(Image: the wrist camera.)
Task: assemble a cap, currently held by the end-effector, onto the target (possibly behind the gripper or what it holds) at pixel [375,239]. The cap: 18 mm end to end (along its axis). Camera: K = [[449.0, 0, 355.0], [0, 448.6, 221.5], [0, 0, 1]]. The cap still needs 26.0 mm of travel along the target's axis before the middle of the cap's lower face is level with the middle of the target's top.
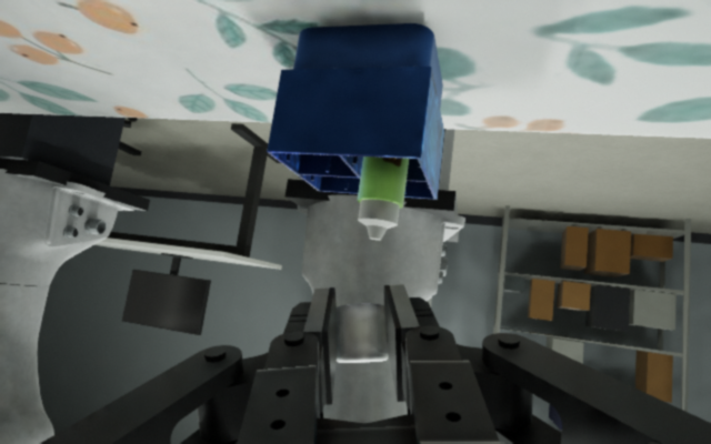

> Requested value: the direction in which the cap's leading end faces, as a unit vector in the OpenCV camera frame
[-0.04, -0.94, 0.33]
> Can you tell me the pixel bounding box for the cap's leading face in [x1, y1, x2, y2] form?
[335, 303, 385, 311]
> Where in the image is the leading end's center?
(359, 307)
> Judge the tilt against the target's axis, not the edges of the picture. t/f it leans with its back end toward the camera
true
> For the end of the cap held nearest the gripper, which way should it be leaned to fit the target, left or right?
left
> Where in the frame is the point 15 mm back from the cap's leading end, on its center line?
(361, 351)
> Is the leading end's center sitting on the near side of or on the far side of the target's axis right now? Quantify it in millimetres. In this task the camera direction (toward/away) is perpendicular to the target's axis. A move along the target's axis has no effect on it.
Hard to tell from this view: somewhere between 20.0 mm to the near side and 5.0 mm to the near side. A closer look or another angle would help.
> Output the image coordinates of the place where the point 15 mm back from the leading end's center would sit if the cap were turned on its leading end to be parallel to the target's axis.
(354, 350)
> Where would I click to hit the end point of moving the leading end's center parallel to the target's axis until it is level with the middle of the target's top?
(369, 235)
